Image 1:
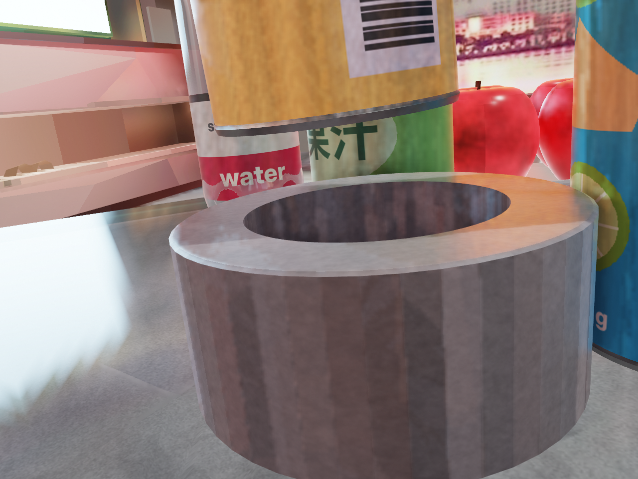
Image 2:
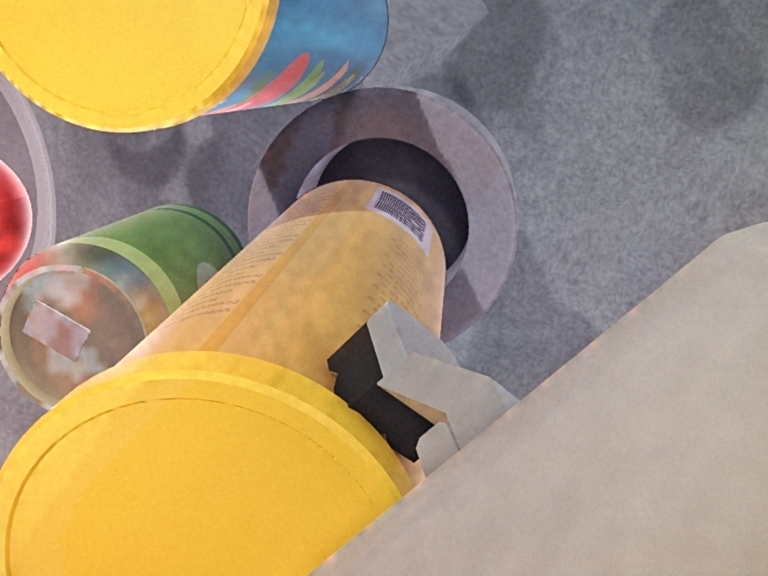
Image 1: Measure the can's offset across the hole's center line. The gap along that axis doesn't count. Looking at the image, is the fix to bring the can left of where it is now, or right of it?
The fix is to bring it right.

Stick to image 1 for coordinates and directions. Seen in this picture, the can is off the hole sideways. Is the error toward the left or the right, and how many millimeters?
Toward the left, 8.3 mm

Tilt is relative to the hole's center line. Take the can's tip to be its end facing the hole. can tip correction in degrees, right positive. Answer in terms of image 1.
-3

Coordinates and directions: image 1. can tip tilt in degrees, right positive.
3

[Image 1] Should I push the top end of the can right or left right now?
Right

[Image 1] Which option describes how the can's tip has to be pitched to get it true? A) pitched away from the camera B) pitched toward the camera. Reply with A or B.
B

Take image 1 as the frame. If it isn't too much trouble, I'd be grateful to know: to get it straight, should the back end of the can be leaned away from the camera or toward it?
Away

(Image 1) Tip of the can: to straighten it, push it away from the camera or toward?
Toward

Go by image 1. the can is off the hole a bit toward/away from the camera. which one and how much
away, 9.1 mm
